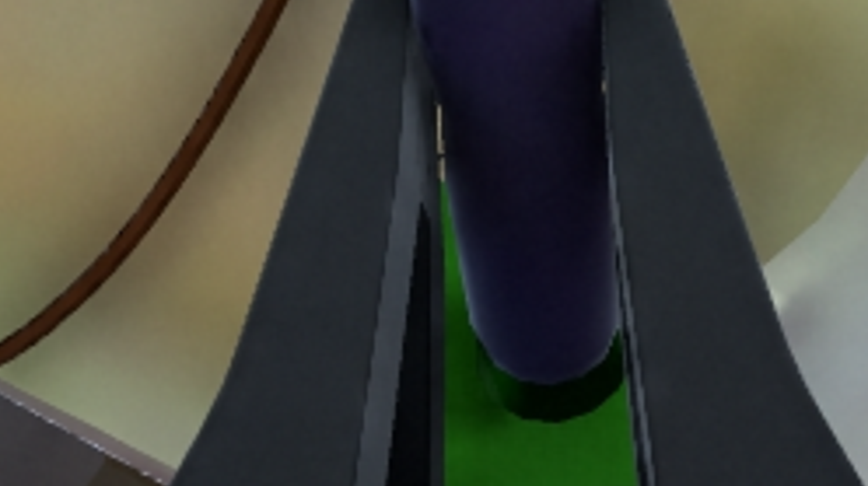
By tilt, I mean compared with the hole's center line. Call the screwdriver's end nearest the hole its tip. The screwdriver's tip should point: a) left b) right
b
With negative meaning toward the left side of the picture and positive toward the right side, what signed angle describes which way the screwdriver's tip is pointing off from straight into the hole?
-6°
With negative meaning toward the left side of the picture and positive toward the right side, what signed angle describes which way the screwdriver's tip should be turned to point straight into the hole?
+6°
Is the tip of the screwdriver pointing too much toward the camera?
Yes
